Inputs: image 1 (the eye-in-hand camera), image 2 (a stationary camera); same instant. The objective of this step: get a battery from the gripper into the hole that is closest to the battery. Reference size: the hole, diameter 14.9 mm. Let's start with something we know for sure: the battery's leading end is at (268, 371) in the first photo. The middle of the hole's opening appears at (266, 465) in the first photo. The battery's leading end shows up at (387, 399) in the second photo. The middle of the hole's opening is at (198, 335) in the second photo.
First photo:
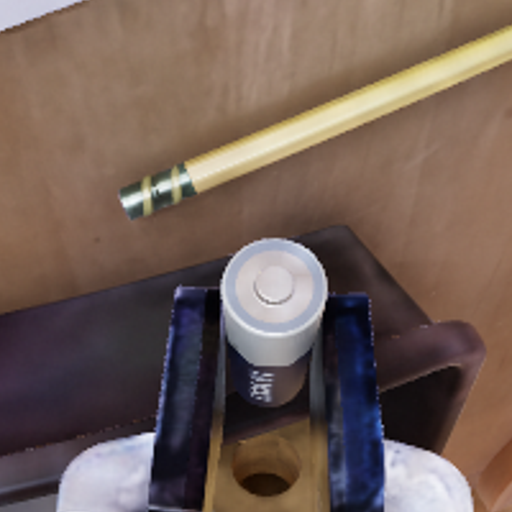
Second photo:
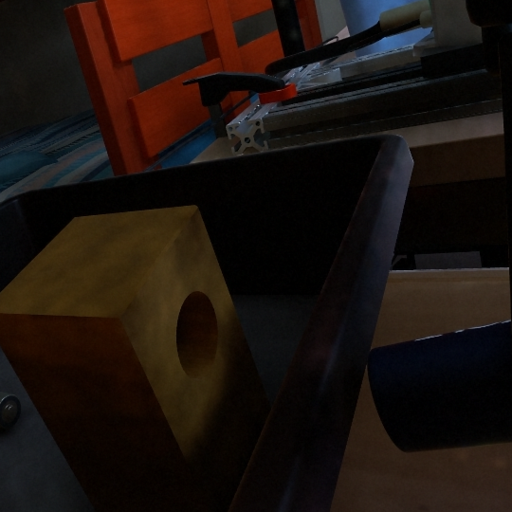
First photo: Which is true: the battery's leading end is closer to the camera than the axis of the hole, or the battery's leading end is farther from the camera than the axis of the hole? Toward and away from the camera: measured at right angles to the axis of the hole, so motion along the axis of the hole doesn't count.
farther

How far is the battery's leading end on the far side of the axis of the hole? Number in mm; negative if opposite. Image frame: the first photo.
7.6

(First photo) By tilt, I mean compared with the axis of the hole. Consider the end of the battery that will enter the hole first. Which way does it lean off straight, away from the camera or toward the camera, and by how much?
Away from the camera, 16°

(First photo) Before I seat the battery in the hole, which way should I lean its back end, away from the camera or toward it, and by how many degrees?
Away from the camera, by 16 degrees.

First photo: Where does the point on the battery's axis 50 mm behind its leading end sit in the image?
(274, 284)

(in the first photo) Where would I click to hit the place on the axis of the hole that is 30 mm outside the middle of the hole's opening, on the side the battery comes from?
(270, 404)

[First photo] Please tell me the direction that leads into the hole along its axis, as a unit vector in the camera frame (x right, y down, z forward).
[0.00, 0.76, 0.66]

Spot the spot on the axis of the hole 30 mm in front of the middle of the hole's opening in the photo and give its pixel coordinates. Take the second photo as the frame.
(391, 345)

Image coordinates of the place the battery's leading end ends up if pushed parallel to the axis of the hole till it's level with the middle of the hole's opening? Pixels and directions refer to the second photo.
(203, 378)

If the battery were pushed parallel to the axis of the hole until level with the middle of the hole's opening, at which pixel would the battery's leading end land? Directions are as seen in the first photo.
(264, 433)

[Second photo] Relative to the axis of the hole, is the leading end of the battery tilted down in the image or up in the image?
down

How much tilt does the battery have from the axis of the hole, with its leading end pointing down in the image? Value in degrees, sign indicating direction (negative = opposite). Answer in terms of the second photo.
15
